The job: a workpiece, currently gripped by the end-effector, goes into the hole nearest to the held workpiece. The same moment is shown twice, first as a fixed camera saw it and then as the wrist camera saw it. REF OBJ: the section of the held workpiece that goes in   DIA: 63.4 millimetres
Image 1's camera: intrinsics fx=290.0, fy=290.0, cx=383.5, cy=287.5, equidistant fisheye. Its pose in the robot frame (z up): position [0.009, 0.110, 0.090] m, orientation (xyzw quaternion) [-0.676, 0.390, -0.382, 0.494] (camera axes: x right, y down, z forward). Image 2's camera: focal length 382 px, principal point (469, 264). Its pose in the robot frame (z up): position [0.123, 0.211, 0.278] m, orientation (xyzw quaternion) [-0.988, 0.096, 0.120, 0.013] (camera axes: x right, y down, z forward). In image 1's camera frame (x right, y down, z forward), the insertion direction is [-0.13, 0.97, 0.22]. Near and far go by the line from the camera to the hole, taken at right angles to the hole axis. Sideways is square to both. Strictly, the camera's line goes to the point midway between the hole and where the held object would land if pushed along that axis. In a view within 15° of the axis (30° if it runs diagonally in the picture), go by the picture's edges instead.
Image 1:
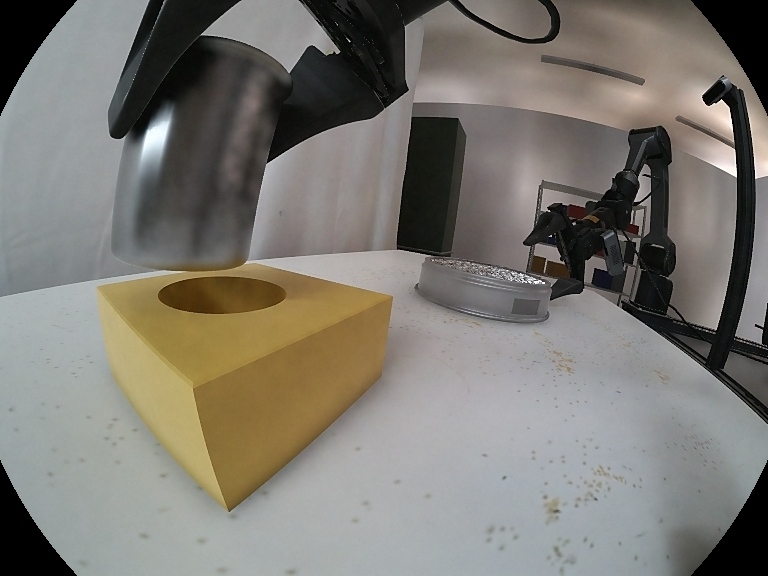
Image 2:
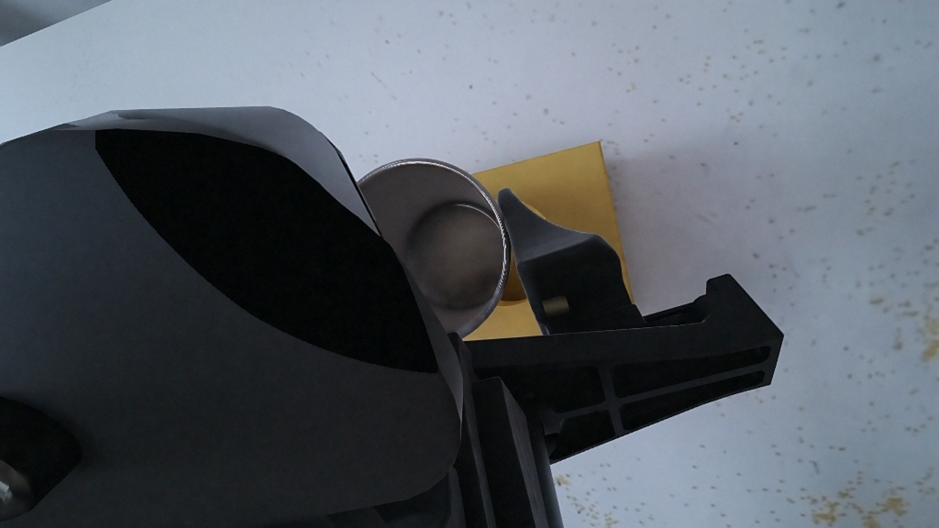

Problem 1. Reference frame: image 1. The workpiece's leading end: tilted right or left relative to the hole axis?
Left
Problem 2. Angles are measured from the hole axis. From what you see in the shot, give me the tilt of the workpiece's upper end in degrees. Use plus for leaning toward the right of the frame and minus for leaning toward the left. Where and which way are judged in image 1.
4°
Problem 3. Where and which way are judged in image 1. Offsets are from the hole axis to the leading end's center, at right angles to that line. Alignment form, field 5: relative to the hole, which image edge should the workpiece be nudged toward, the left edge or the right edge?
Right edge
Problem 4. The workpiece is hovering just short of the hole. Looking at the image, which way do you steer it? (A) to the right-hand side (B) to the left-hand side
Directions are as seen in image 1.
A
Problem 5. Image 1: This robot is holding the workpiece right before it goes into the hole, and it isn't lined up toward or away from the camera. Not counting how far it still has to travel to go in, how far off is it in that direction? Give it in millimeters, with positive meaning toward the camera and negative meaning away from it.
+9.3 mm
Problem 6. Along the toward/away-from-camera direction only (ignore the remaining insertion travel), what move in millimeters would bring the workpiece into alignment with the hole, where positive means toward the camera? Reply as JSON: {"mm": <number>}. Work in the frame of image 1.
{"mm": -9.3}
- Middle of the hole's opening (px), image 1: (222, 291)
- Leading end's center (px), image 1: (179, 257)
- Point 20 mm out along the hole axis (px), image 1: (222, 249)
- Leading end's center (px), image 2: (458, 255)
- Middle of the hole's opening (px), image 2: (502, 252)
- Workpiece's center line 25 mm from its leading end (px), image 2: (448, 255)
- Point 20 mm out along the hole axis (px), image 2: (496, 251)
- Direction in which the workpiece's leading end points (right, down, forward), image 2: [0.17, -0.02, 0.98]
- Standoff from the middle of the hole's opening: 17.5 mm
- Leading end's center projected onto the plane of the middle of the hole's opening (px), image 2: (466, 255)
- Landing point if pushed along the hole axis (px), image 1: (180, 298)
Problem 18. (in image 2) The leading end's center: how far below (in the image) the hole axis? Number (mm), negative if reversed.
2.0
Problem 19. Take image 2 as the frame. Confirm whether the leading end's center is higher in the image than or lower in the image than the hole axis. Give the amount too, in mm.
2.0 mm lower
